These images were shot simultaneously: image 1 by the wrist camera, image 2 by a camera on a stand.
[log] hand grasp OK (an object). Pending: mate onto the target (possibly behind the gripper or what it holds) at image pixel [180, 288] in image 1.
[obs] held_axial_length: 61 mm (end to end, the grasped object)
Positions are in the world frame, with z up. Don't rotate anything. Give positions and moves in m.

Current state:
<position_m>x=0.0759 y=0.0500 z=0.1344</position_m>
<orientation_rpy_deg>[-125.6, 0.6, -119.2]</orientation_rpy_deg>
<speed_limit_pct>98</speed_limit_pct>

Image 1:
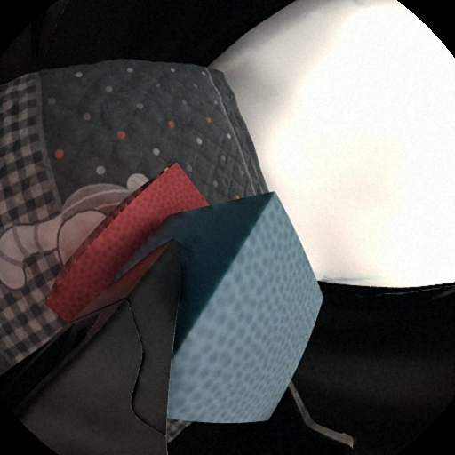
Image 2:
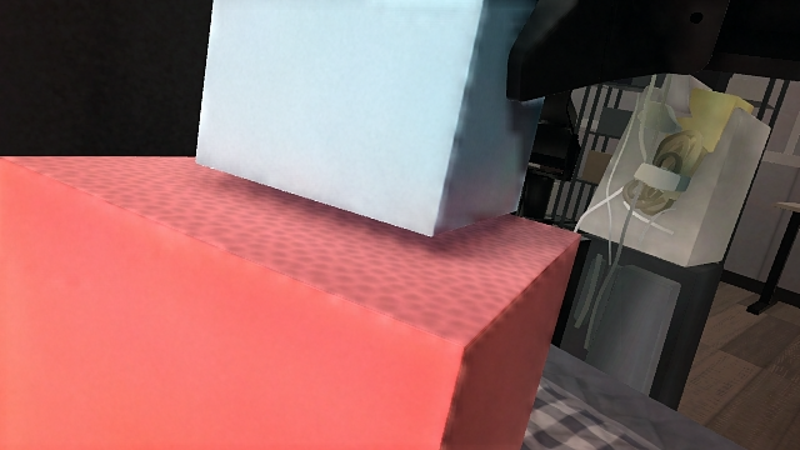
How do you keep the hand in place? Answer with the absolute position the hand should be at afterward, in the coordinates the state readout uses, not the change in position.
x=0.0759 y=0.0500 z=0.1344

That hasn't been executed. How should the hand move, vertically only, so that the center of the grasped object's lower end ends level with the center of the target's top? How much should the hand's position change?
x=0.0000 y=0.0000 z=-0.0033
